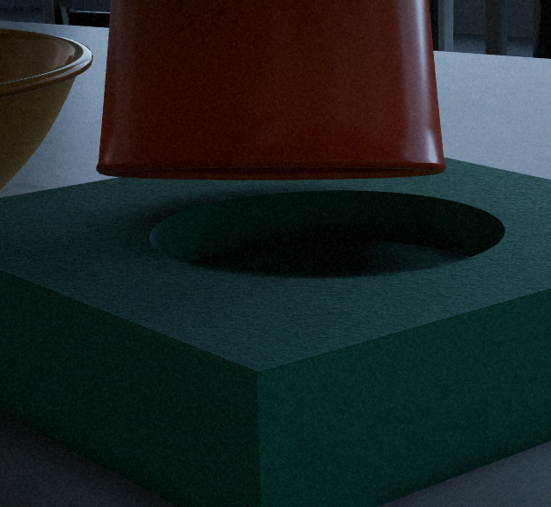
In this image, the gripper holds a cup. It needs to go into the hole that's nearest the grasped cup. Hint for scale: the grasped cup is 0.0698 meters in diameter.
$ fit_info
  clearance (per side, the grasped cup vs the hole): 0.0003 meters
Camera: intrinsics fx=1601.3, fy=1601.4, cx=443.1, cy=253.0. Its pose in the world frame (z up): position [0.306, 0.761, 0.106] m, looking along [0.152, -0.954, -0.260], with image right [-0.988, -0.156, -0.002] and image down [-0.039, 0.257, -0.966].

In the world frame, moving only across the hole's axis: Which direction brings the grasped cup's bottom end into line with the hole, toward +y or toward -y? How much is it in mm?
3.9 mm +y

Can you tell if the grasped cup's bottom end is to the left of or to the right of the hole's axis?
left

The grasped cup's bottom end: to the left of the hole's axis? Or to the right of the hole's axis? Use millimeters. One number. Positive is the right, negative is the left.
-10.8

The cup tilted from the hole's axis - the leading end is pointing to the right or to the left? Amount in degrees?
1 degree left

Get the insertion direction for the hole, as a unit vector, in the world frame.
[0.00, 0.00, -1.00]

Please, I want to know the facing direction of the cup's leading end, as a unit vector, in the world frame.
[-0.05, 0.24, -0.97]

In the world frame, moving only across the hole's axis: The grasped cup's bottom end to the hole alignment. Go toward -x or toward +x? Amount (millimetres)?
12.1 mm -x

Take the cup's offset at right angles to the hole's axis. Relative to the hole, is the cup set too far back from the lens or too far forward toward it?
Too far back from the lens, 6.8 mm.

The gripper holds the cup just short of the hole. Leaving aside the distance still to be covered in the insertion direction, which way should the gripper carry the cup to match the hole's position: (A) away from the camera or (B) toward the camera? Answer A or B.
B

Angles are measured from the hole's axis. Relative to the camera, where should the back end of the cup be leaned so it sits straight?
Toward the camera

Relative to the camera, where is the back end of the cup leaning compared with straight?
Away from the camera

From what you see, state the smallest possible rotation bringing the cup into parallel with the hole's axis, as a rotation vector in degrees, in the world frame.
[-14, -3, 0]
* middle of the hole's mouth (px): (328, 229)
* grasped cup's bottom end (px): (273, 174)
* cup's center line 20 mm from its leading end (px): (272, 75)
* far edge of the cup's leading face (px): (275, 180)
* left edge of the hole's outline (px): (150, 233)
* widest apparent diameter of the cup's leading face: 350 px
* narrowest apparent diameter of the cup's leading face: 14 px
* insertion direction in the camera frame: [0.00, 0.97, 0.26]
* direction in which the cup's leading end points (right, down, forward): [0.01, 1.00, 0.01]
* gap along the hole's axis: 10.0 mm
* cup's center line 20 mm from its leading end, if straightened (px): (270, 75)
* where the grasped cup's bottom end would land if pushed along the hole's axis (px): (274, 222)
